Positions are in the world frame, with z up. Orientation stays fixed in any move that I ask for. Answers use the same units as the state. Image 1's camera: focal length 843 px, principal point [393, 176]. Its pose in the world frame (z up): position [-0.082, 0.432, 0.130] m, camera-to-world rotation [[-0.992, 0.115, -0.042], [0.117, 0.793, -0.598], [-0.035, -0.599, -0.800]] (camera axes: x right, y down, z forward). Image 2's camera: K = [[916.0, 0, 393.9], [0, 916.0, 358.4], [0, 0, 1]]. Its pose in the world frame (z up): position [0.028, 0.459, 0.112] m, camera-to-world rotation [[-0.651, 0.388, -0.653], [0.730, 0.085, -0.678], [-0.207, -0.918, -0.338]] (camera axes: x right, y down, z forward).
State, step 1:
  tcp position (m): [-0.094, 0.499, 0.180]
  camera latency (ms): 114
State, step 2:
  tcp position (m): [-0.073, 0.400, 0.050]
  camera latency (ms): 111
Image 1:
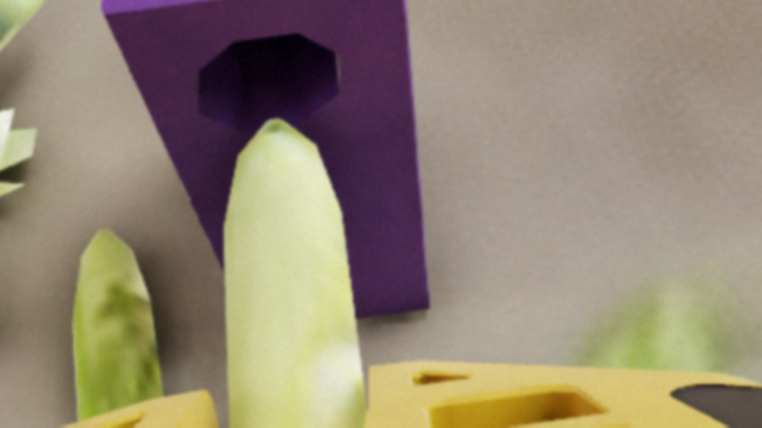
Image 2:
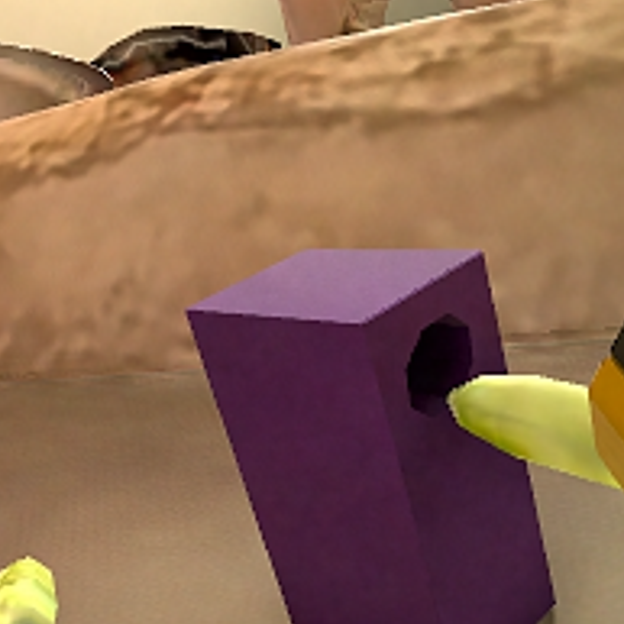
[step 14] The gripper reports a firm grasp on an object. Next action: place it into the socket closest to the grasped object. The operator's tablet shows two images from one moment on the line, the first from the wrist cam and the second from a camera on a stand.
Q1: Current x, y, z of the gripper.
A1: [-0.073, 0.400, 0.050]

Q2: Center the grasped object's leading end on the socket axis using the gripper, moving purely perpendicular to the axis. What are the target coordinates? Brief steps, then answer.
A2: Now at [-0.073, 0.400, 0.050]
Move by [0.000, 0.000, 0.005]
x: -0.073 + 0.000 = -0.073
y: 0.400 + 0.000 = 0.400
z: 0.050 + 0.005 = 0.055
Final answer: [-0.073, 0.400, 0.055]

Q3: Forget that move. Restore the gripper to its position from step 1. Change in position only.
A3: [-0.021, 0.099, 0.130]
